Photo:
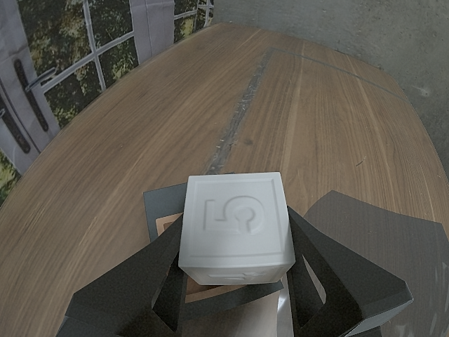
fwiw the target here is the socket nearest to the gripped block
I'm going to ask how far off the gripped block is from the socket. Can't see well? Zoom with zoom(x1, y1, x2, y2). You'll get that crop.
zoom(90, 117, 310, 337)
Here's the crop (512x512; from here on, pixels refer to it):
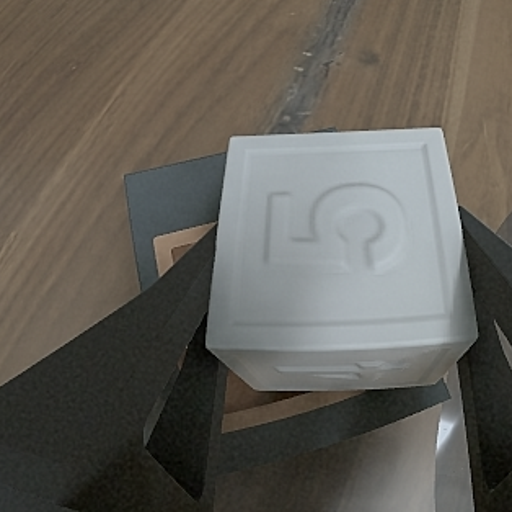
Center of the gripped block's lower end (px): (342, 307)
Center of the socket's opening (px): (276, 307)
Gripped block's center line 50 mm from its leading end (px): (338, 229)
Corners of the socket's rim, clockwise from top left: (169, 247), (332, 206), (394, 363), (210, 418)
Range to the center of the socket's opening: 15.4 cm
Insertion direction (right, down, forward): [-0.06, 0.61, 0.79]
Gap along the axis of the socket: 9 mm
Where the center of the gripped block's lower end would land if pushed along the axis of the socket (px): (339, 314)
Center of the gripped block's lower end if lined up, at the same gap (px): (276, 299)

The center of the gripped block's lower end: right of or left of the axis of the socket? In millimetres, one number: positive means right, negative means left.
20

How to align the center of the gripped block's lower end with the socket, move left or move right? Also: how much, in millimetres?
Left, 20 mm

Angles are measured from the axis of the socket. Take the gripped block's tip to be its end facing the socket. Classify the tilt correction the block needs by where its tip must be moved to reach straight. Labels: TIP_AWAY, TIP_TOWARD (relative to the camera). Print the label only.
TIP_AWAY

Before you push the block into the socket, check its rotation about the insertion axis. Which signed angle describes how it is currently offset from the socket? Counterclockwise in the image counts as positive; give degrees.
-18°

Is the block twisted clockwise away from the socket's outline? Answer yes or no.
Yes
